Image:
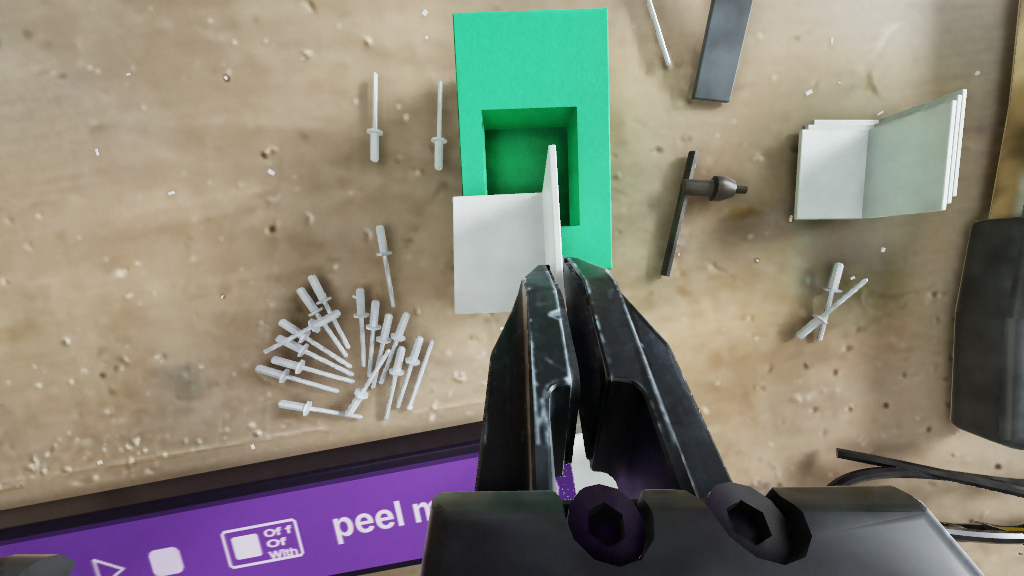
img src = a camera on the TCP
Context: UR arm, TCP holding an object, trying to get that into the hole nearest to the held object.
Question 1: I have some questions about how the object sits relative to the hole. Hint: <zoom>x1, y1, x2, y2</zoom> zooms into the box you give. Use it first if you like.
<zoom>290, 0, 830, 540</zoom>
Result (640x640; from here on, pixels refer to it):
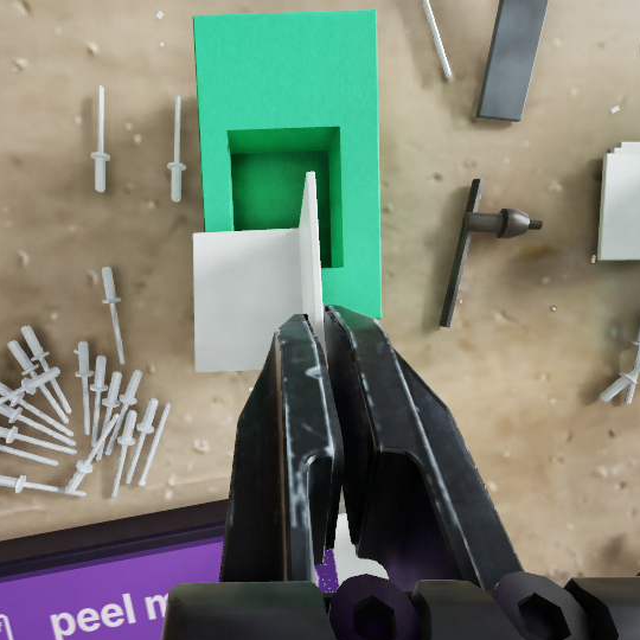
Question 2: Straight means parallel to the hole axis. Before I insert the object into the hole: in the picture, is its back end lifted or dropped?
Lifted
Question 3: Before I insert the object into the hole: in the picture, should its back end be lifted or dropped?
Dropped
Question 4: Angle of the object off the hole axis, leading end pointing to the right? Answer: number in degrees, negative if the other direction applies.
3
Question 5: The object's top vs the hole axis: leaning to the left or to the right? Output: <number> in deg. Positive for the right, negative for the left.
-3
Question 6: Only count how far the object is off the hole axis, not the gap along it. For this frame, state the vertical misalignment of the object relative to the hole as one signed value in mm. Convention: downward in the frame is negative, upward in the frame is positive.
-30.8 mm
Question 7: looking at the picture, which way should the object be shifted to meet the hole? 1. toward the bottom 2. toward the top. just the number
2
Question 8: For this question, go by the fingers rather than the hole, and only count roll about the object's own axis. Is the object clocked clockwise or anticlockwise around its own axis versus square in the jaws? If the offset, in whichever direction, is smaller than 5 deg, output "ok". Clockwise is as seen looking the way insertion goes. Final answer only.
ok
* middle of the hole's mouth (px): [285, 200]
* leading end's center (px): [251, 299]
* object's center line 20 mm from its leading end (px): [247, 281]
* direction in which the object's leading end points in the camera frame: [0.03, 0.13, 0.99]
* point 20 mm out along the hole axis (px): [291, 181]
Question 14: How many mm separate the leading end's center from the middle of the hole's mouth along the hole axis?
Unclear from nearly end-on: about 0 to 11 mm. A side view would settle it.
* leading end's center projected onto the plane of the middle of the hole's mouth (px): [251, 300]
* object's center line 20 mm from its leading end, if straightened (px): [251, 299]
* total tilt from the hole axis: 13 deg
